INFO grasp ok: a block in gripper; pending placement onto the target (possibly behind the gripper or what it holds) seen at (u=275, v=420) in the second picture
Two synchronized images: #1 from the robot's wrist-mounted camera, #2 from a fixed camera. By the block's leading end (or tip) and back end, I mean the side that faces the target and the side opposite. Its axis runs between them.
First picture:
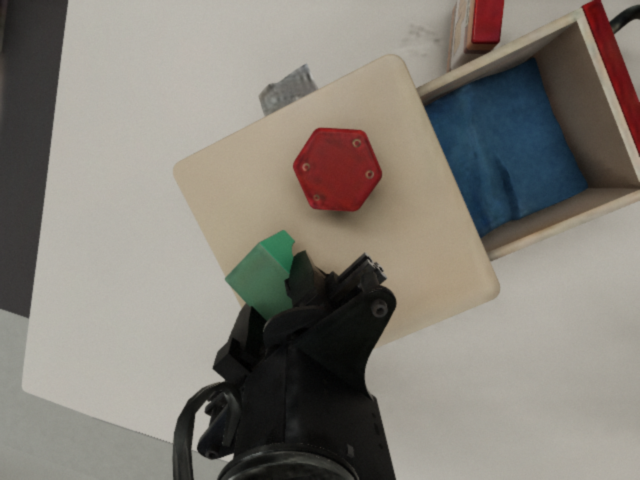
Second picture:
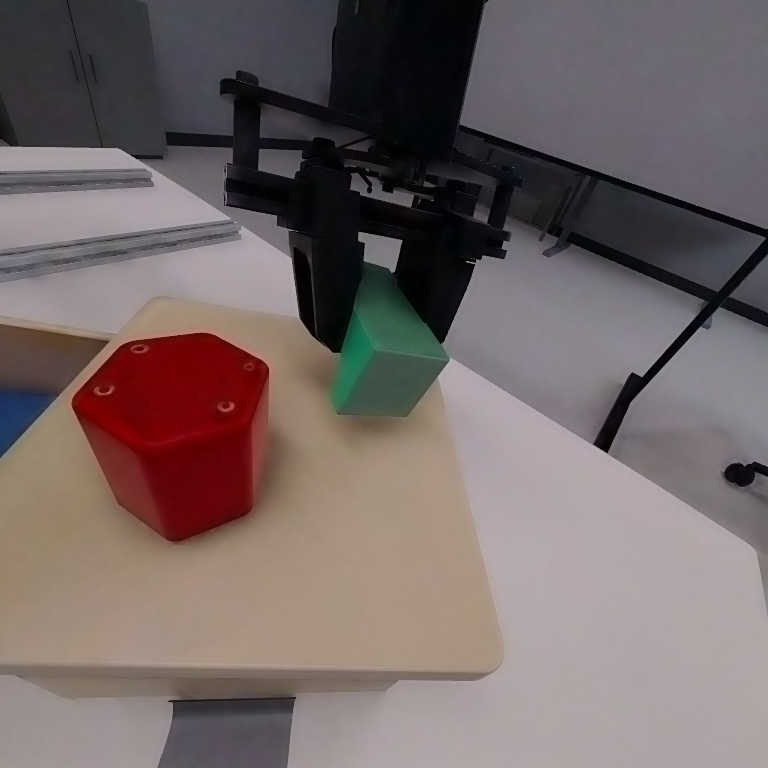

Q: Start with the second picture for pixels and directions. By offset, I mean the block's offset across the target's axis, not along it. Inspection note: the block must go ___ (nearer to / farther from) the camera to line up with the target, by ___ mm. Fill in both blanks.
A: Nearer to, 18 mm
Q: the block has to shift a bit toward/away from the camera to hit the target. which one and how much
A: toward, 18 mm
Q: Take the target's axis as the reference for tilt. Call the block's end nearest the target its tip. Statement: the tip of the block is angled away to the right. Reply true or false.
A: false
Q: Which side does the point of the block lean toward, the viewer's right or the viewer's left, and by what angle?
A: The viewer's left, 12.6°
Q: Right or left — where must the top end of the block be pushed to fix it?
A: It must be pushed to the left.
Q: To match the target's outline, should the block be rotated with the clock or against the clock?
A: with
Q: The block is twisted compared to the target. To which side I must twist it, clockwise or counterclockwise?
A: Clockwise
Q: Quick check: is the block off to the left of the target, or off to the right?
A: It's off to the right.
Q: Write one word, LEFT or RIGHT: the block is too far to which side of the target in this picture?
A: RIGHT
